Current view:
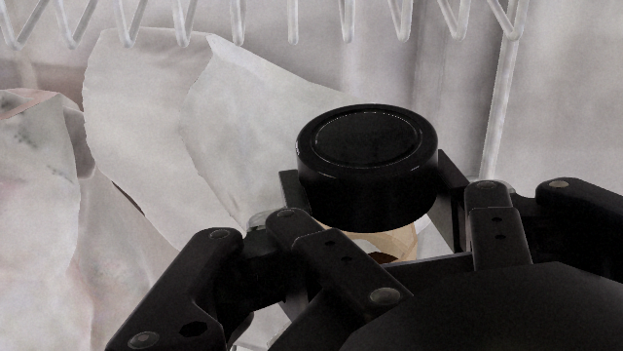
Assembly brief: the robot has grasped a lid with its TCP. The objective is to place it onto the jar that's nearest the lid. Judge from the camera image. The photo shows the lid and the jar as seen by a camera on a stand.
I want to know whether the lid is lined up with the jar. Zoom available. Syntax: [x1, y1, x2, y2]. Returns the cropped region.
[190, 41, 500, 351]
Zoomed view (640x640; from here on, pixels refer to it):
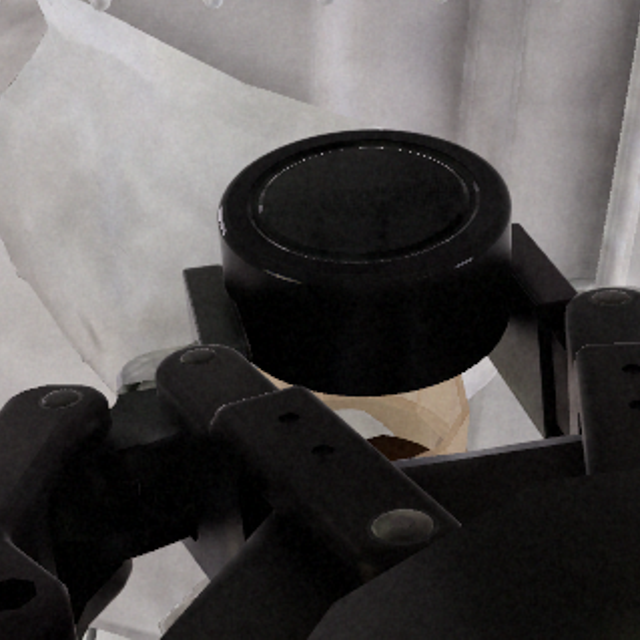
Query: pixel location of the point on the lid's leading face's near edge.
[363, 398]
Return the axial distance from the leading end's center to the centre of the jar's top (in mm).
25
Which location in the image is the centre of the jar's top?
[358, 395]
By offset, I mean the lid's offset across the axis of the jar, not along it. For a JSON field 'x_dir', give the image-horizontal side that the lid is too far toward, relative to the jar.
right
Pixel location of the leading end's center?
[367, 308]
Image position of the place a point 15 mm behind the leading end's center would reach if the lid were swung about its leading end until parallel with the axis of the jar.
[371, 230]
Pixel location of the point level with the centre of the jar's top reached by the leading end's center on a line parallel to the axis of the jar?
[362, 424]
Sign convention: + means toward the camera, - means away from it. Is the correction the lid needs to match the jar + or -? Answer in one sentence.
The correction is -.
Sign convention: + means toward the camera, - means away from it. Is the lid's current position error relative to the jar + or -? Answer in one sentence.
The error is +.
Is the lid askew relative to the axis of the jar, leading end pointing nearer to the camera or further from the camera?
nearer
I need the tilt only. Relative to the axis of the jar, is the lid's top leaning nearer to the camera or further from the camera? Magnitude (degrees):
3° further
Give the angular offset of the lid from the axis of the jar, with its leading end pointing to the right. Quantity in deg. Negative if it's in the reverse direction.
+4
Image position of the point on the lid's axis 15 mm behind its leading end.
[364, 227]
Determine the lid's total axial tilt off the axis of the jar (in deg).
5
